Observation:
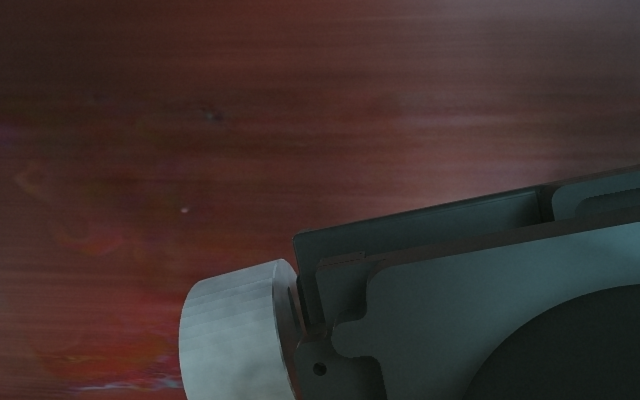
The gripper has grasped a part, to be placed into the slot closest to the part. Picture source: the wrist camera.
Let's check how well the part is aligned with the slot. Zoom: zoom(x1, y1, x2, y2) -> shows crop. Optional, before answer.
zoom(210, 220, 390, 400)
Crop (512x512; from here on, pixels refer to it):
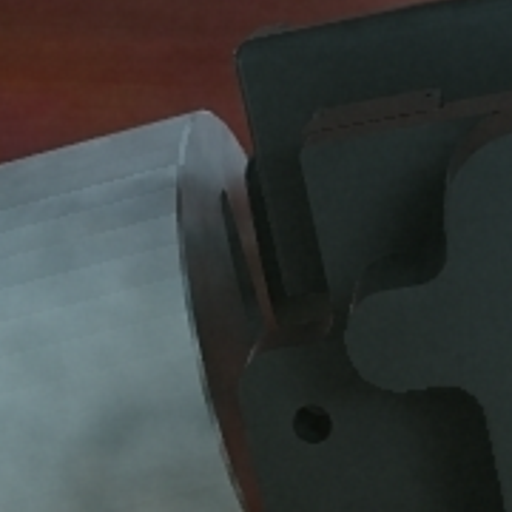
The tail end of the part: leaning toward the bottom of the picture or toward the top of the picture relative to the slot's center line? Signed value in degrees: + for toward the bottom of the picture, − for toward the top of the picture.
1
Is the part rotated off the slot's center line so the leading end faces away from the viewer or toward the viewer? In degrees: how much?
toward, 9°
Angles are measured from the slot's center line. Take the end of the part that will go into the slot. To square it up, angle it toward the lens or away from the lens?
Away from the lens
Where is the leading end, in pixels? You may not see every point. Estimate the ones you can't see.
(264, 273)
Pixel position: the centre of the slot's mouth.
(255, 319)
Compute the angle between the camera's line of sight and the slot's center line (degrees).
77°
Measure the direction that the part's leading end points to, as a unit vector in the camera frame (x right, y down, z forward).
[-0.98, 0.22, -0.04]
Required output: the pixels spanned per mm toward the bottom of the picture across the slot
7.2
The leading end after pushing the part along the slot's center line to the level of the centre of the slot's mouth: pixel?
(246, 278)
